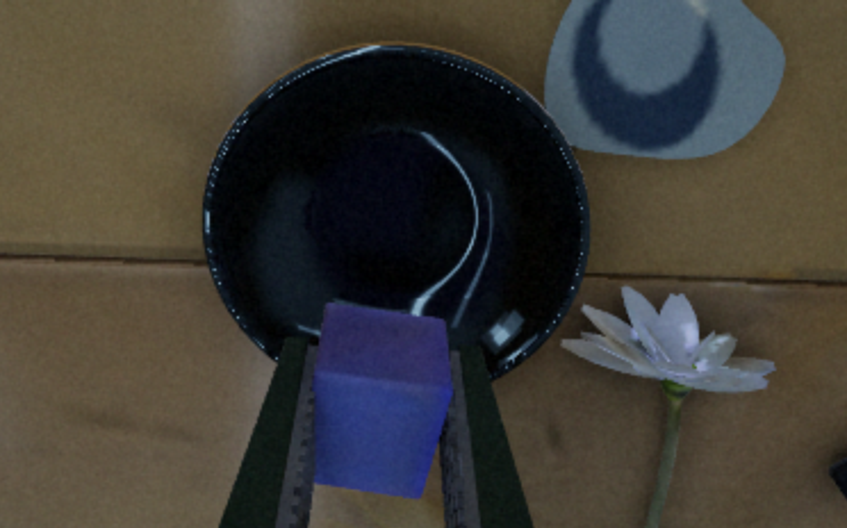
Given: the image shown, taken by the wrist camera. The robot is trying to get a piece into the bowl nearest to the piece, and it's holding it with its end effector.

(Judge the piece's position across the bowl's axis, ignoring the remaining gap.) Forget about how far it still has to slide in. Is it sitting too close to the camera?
No

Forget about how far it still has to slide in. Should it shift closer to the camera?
Yes

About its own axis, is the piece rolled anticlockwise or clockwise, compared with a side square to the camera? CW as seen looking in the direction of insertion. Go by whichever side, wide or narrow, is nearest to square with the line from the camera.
clockwise

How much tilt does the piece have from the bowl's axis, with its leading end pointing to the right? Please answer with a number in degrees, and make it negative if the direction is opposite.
1

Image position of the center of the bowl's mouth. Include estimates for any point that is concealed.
(398, 249)

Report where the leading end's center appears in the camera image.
(374, 361)

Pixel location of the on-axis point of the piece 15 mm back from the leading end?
(373, 397)

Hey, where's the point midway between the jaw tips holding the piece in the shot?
(381, 392)

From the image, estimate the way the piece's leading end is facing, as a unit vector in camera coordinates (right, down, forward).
[-0.01, -0.54, 0.84]

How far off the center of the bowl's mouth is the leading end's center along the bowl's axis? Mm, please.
29.4 mm

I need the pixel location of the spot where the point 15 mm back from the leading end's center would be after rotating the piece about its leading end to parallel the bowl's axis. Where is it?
(373, 397)

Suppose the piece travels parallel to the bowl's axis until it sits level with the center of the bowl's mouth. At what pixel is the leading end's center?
(375, 302)

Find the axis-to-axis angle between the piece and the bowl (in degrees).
1
